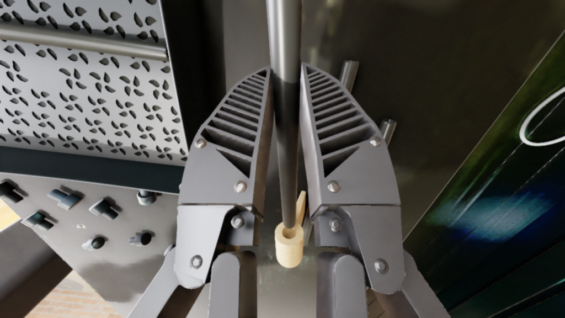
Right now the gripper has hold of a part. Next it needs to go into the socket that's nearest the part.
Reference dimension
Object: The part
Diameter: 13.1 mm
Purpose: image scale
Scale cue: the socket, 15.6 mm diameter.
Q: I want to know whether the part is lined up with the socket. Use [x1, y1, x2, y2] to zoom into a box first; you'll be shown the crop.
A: [220, 180, 320, 280]
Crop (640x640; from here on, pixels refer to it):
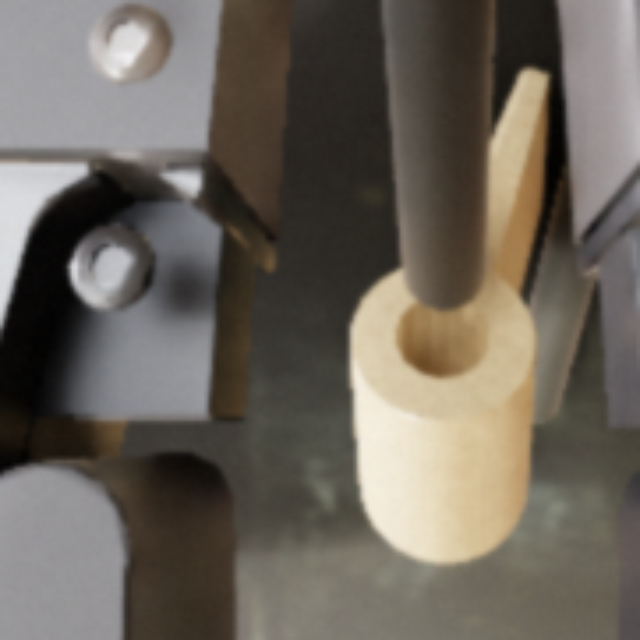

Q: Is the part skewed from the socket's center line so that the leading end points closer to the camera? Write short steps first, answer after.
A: Leading end at (444, 275)
50 mm back along its center line: (440, 93)
If it were straight, that would be at (443, 33)
The difference has a component of 53.9 px closer to the camera
At about 5.04 px/mm, that's 53.9 / 5.04 = 10.7 mm
Its back end leans asin(10.7 / 50) = 12° that way, so its leading end points farther from the camera
=> no
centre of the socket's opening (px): (442, 335)
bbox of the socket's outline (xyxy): [395, 294, 490, 378]
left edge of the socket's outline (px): (395, 334)
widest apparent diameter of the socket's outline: 96 px
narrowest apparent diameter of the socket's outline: 83 px
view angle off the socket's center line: 36°
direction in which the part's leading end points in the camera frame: [0.04, 0.72, 0.69]
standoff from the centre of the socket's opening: 14.6 mm
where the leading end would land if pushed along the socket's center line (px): (444, 333)
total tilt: 12°
